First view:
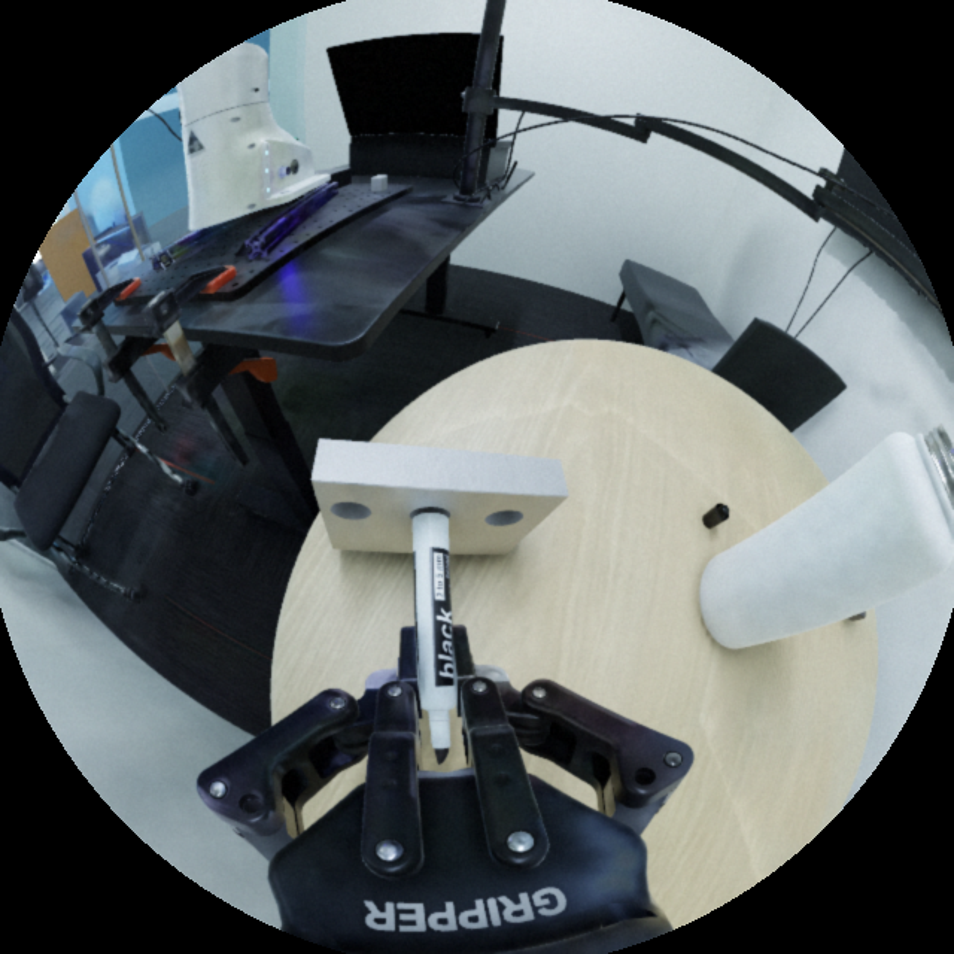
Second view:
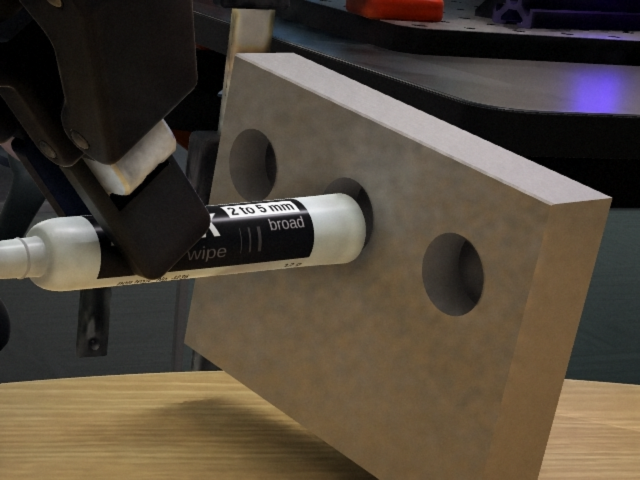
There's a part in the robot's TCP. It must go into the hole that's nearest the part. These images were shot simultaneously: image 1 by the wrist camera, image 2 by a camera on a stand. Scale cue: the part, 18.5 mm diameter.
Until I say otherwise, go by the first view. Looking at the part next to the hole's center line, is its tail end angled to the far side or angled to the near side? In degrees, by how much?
1 degree to the near side

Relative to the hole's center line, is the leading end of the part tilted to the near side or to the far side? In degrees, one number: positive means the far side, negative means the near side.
+1

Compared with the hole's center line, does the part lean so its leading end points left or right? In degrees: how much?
1 degree right

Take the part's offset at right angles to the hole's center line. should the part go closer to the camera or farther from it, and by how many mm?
closer to the camera, 3.0 mm
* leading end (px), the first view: [430, 519]
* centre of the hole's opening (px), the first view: [430, 515]
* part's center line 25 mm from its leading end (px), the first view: [431, 567]
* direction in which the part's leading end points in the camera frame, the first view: [-0.07, -0.86, 0.51]
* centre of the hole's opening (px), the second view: [345, 216]
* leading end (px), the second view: [342, 228]
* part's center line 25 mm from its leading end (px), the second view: [269, 235]
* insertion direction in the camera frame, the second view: [0.74, -0.08, 0.67]
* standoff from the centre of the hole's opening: 0.0010 m
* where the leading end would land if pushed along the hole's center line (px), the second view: [345, 227]
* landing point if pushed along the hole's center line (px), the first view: [430, 518]
